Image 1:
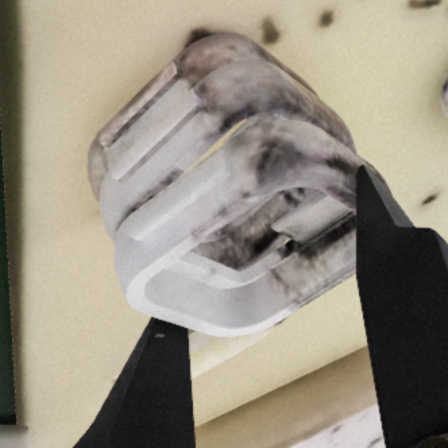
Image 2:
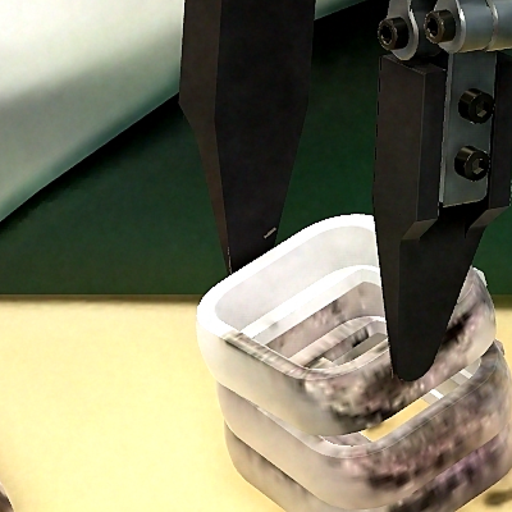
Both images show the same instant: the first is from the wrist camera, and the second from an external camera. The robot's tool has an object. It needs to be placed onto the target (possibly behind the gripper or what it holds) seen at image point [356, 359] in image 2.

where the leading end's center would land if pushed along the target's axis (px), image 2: x=355, y=362
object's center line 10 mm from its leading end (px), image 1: x=264, y=258

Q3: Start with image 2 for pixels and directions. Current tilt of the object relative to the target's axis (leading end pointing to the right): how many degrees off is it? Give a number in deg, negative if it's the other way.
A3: 3.6

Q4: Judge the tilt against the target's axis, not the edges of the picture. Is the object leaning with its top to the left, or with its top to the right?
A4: Top to the left
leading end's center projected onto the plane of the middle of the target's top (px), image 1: x=245, y=200

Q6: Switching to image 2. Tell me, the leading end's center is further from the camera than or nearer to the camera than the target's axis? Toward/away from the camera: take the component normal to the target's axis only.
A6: nearer
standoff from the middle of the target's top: 4 mm
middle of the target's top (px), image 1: x=241, y=201
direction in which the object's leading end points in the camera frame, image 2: [0.28, 0.82, 0.50]
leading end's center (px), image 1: x=251, y=214
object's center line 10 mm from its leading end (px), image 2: x=336, y=301
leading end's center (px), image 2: x=351, y=346

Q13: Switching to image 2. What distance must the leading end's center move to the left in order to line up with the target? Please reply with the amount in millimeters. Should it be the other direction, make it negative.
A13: 0
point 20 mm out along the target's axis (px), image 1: x=277, y=282
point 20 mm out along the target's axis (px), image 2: x=335, y=274

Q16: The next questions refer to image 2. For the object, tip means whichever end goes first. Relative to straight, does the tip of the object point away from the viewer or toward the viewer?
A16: toward

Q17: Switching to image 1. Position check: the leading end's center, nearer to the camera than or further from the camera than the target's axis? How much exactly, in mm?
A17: 0 mm

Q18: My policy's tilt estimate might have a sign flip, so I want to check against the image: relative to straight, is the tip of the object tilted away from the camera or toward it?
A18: The tip is tilted toward the camera.

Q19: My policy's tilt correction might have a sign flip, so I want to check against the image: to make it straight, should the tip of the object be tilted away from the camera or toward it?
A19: The tip should be tilted away from the camera.
